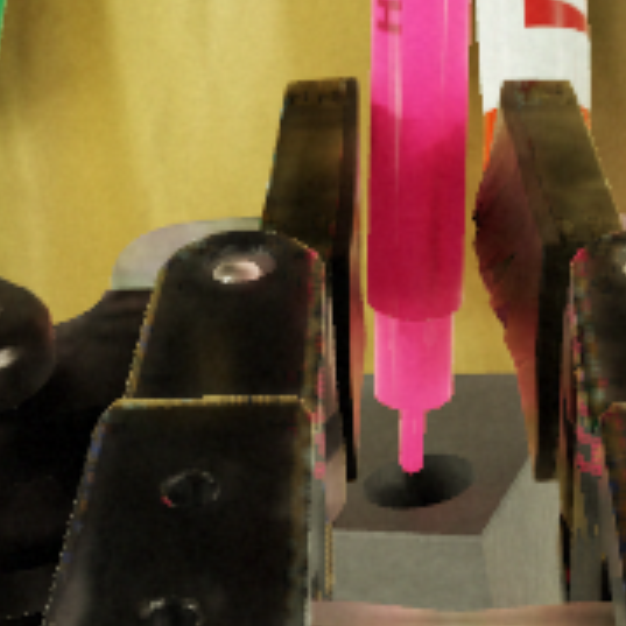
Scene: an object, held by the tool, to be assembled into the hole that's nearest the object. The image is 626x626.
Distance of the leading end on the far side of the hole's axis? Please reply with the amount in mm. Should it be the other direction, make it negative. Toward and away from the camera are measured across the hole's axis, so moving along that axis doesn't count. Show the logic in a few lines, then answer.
Leading end at (411, 471), hole at (418, 480)
Gap along the axis ≈ 2.3 mm
Pushed straight in, it lands at (415, 491)
Its miss has a component of 10.0 px closer to the camera
Scale that way ≈ 4.22 px/mm
Offset = 10.0 / 4.22 = 2.4 mm
So: -2.4
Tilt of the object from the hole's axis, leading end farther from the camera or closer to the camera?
Farther
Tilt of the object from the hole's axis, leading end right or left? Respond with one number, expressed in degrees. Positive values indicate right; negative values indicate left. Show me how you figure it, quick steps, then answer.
Leading end at (411, 471)
30 mm back along its center line: (415, 208)
If it were straight, that would be at (362, 200)
The difference has a component of 50.4 px right
At about 9.9 px/mm, that's 50.4 / 9.9 = 5.1 mm
Its rear end leans asin(5.1 / 30) = 10° that way, so its leading end points left
So: -10
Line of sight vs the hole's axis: 64 deg
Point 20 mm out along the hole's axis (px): (387, 305)
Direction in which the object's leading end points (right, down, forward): [0.00, 0.95, 0.30]
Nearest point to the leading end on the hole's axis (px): (415, 460)
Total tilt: 13 deg
